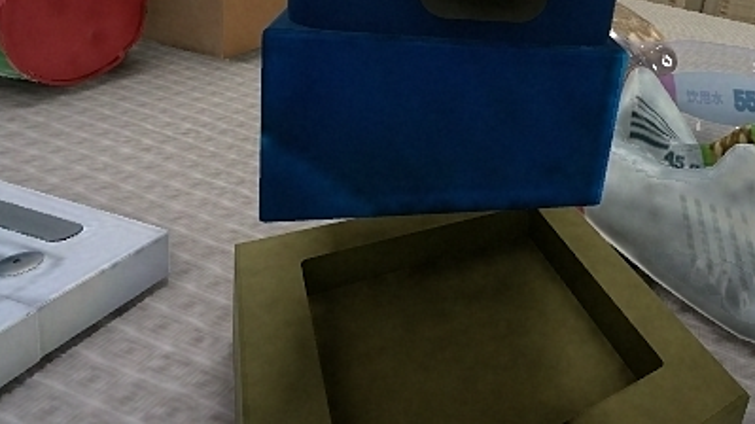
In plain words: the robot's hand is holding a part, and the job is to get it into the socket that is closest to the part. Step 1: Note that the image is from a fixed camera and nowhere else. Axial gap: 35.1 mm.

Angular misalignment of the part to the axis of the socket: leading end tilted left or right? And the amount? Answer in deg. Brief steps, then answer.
Leading end at (444, 134)
20 mm back along its center line: (452, 60)
If it were straight, that would be at (453, 60)
The difference has a component of 1.2 px left
At about 4.24 px/mm, that's 1.2 / 4.24 = 0.3 mm
Its tail end leans asin(0.3 / 20) = 1° that way, so its leading end points right
=> Right, 1°
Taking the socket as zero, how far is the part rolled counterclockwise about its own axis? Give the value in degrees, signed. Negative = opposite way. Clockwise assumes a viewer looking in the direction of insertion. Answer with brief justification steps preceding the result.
Across its leading end, its midline runs from (298, 134) to (566, 134)
Matched to the socket, that would run from (296, 156) to (553, 118)
So it's rolled about 18° clockwise
=> -18
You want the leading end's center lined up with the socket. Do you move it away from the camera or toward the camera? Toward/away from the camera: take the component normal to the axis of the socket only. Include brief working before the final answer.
Leading end at (444, 134), socket at (476, 310)
Gap along the axis ≈ 35.1 mm
Pushed straight in, it lands at (430, 252)
Its miss has a component of 58.1 px away from the camera
Scale that way ≈ 2.96 px/mm
Offset = 58.1 / 2.96 = 19.6 mm
=> Toward
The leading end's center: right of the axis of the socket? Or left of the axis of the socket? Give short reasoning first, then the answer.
Leading end at (444, 134), socket at (476, 310)
Gap along the axis ≈ 35.1 mm
Pushed straight in, it lands at (430, 252)
Its miss has a component of 53.9 px left
Scale that way ≈ 4.07 px/mm
Offset = 53.9 / 4.07 = 13.2 mm
=> Left
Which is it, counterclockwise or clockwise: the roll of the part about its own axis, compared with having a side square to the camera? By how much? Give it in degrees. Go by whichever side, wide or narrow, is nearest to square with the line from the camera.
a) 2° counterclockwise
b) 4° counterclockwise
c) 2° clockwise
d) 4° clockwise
b
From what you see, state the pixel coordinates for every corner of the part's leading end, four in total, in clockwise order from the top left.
(324, 80), (543, 87), (602, 205), (256, 223)
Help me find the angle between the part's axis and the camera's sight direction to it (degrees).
62°
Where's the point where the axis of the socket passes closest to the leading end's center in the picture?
(495, 180)
